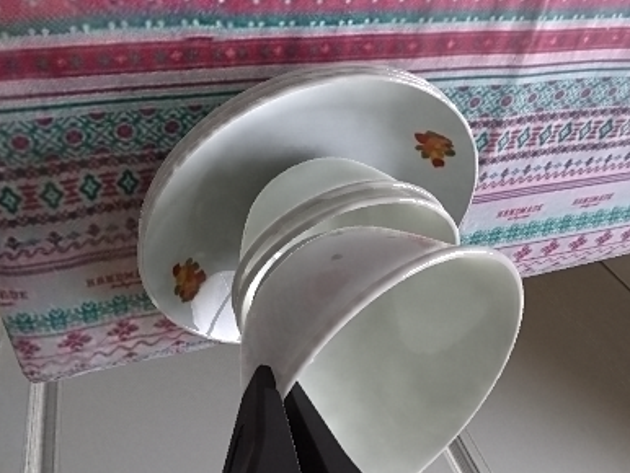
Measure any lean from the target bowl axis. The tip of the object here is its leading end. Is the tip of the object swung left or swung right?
It's swung left.
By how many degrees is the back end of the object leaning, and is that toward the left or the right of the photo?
14.9°, toward the right.
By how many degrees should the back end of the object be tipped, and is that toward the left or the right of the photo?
14.9°, toward the left.
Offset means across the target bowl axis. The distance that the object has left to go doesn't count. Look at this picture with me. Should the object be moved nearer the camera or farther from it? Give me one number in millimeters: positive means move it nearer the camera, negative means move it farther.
-30 mm
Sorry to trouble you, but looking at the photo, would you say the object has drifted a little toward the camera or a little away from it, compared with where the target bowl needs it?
toward
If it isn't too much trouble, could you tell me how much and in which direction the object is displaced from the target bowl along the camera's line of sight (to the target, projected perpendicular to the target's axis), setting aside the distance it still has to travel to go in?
30 mm toward the camera
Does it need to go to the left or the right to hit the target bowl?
right
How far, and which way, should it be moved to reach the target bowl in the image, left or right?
16 mm right
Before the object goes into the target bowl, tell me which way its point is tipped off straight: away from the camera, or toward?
Away
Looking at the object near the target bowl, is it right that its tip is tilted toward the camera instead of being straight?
No
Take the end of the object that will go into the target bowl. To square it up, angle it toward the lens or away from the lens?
Toward the lens
